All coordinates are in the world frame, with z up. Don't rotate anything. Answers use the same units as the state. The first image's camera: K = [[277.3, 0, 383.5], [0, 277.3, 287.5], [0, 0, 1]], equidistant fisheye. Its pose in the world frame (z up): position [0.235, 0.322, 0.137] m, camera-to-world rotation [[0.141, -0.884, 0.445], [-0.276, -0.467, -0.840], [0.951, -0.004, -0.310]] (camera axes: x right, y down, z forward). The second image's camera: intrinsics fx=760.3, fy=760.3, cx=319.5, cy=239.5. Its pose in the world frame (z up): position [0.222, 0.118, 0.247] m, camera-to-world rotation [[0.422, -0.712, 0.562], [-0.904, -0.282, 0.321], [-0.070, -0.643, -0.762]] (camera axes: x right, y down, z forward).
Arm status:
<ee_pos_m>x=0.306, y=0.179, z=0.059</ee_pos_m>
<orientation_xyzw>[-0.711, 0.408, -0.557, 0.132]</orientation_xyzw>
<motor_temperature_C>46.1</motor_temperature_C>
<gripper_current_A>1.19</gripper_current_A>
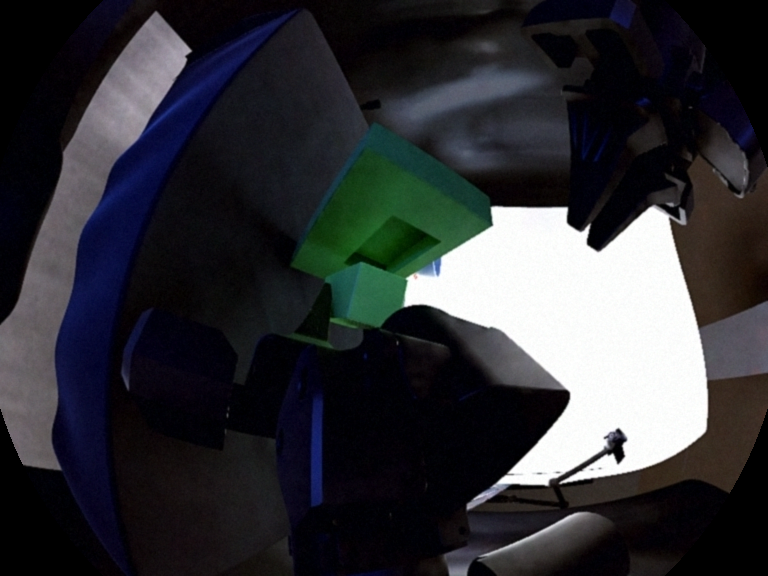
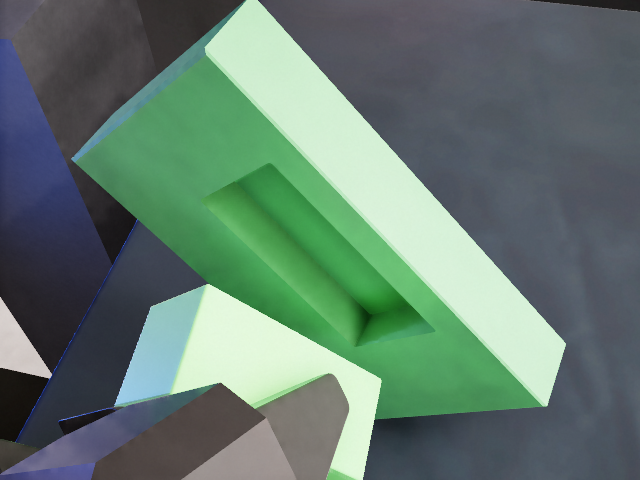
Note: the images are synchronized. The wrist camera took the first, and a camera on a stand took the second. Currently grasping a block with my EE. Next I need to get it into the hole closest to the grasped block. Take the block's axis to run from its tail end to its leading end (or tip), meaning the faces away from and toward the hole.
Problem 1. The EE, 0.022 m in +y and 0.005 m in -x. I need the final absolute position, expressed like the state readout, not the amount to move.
x=0.301, y=0.201, z=0.059
